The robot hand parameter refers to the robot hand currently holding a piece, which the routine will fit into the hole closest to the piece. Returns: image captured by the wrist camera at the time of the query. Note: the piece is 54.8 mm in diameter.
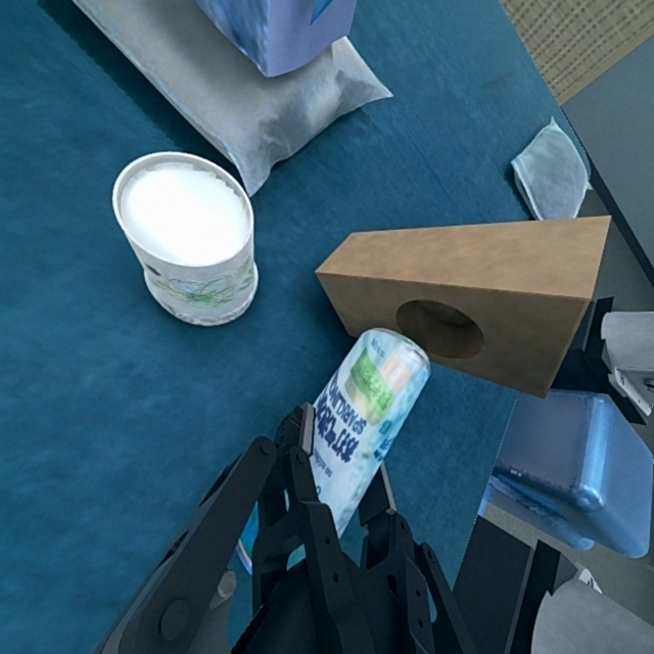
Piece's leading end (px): [397, 347]
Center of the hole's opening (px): [435, 331]
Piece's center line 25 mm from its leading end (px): [380, 375]
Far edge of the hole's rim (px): [422, 348]
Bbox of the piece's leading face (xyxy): [369, 326, 430, 367]
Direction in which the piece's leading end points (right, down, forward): [0.58, -0.77, 0.28]
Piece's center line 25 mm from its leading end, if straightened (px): [381, 374]
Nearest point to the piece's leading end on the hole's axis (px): [427, 344]
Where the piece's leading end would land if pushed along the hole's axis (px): [405, 336]
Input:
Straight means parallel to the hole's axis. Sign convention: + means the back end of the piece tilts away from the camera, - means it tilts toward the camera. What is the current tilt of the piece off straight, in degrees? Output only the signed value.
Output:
+6
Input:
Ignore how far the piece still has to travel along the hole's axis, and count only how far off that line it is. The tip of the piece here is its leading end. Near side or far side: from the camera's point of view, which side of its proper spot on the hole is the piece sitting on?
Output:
Far side
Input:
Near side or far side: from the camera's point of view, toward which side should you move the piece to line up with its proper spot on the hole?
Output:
Near side
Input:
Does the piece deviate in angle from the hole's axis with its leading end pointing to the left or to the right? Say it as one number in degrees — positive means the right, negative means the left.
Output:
0
